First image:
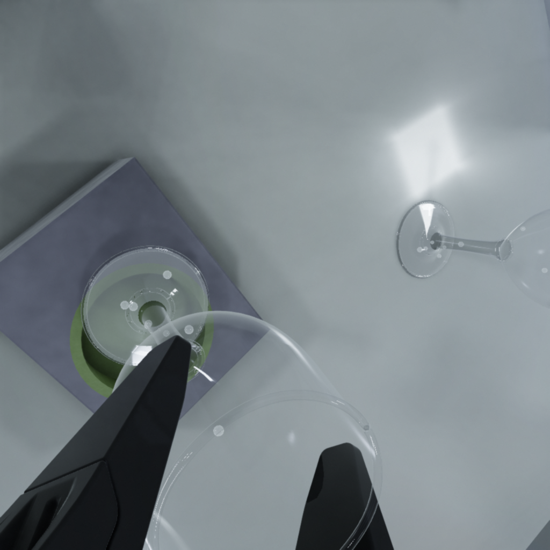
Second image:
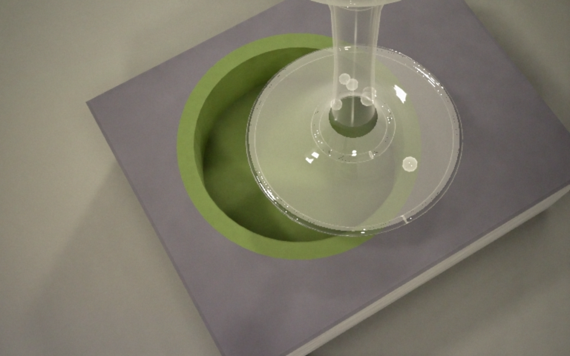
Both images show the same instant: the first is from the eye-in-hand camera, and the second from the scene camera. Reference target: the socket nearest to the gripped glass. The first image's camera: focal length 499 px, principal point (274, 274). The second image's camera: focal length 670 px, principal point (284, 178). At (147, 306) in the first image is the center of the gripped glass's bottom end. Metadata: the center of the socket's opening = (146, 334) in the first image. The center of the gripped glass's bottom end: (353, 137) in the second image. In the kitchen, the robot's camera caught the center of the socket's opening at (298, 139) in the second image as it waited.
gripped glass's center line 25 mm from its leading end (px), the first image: (159, 324)
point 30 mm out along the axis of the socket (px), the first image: (166, 353)
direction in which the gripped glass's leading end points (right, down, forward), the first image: [-0.42, -0.25, 0.87]
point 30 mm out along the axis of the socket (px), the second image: (298, 89)
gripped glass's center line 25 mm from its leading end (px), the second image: (353, 86)
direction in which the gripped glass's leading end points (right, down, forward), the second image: [0.09, 0.40, 0.91]
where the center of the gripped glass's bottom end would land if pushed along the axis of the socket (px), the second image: (352, 143)
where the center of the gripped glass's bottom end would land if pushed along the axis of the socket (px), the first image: (144, 303)
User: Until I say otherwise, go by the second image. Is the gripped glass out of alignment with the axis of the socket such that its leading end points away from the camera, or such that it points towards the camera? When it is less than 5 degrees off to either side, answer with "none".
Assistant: none
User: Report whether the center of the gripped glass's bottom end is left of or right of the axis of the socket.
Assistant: right
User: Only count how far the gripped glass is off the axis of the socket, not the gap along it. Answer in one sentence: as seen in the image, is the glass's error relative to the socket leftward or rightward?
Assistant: Its error is rightward.
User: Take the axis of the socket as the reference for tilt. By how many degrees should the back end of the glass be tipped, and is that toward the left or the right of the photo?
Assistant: 5°, toward the right.
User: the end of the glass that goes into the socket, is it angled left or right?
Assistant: right
